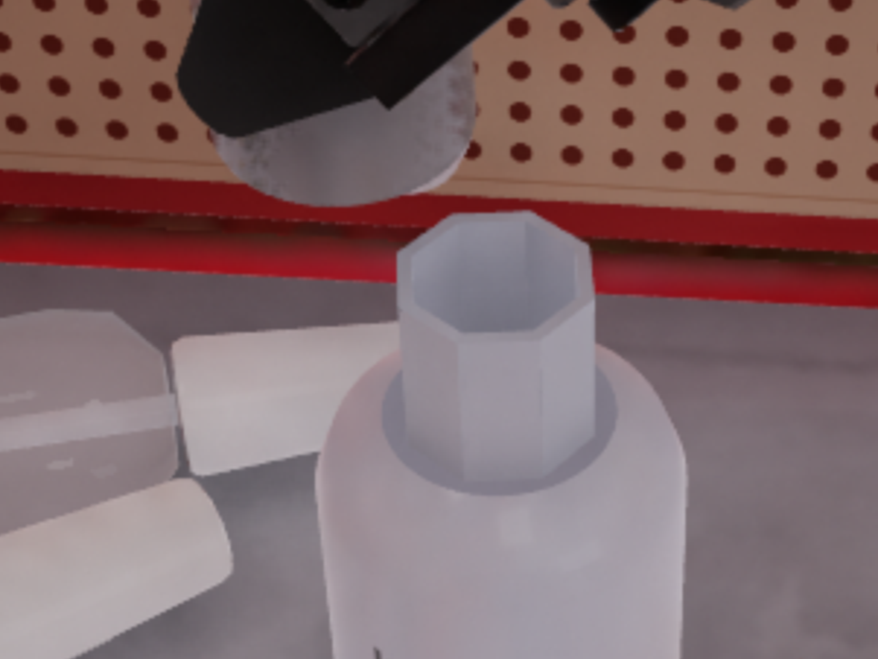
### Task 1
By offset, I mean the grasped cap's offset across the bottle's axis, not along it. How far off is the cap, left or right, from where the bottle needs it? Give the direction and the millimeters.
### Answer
13.4 mm left
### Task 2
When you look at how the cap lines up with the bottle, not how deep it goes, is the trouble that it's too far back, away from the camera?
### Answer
Yes
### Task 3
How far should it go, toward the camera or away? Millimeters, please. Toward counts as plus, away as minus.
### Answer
+7.3 mm
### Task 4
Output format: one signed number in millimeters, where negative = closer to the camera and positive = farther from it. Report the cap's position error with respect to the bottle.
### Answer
7.3
